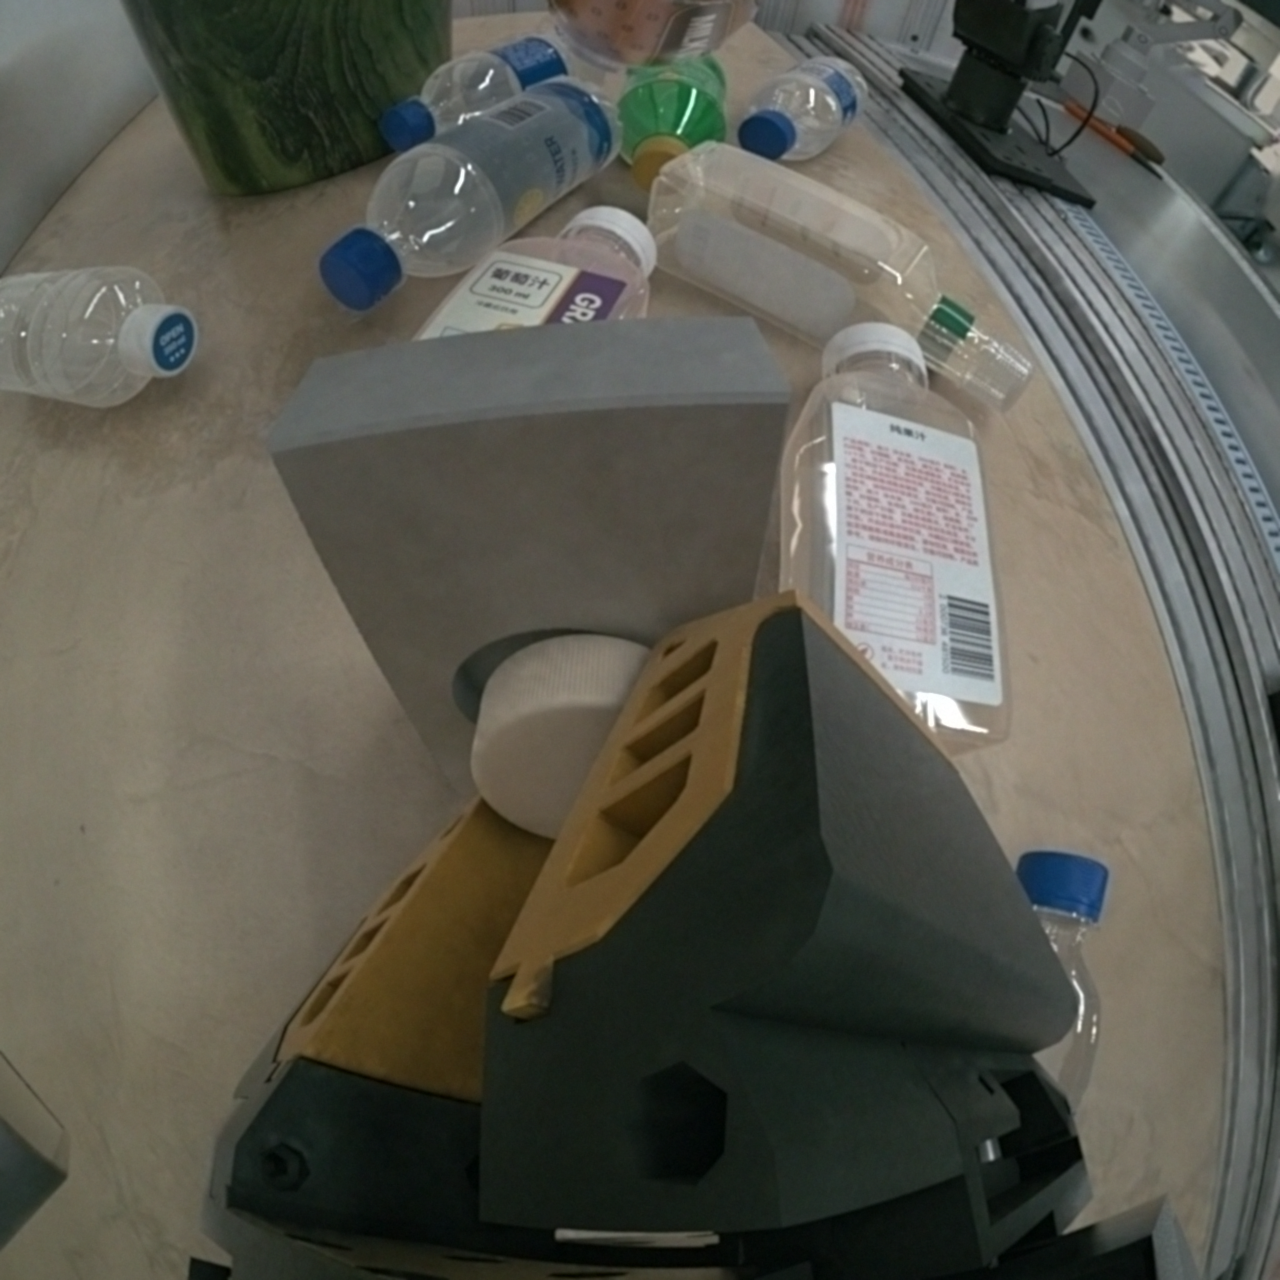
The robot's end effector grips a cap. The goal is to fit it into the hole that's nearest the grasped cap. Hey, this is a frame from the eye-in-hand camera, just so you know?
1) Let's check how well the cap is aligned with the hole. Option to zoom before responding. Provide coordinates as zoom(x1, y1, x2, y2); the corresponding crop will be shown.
zoom(320, 380, 830, 890)
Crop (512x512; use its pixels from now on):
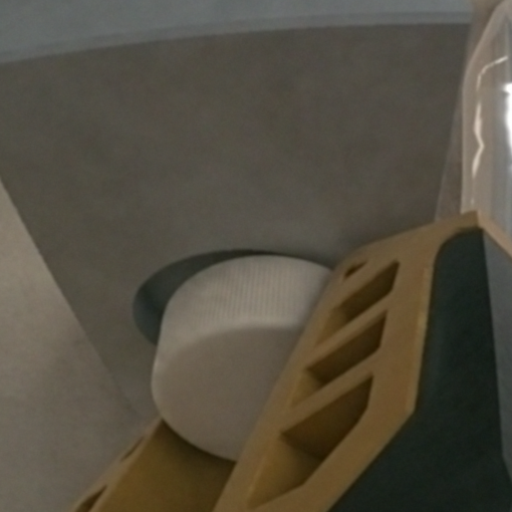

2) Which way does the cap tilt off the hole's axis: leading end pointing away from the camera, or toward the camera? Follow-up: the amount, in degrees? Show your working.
If it were straight, the cap would be seen about 60° from end-on
It's seen about 47° from end-on
Its rear end leans 60 - 47 = 13° toward the camera, so its leading end points away from the camera
So: away, 13°

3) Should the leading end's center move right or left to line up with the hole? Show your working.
Leading end at (271, 340), hole at (241, 316)
Gap along the axis ≈ 4.4 mm
Pushed straight in, it lands at (270, 317)
Its miss has a component of 28.8 px right
Scale that way ≈ 5.96 px/mm
Offset = 28.8 / 5.96 = 4.8 mm
So: left

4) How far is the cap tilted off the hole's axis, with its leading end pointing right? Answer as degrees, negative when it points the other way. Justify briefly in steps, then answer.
Leading end at (271, 340)
10 mm back along its center line: (268, 387)
If it were straight, that would be at (274, 395)
The difference has a component of 5.5 px left
At about 6.46 px/mm, that's 5.5 / 6.46 = 0.9 mm
Its rear end leans asin(0.9 / 10) = 5° that way, so its leading end points right
So: 5
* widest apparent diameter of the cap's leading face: 218 px
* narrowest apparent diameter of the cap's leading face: 151 px
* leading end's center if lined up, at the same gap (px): (241, 339)
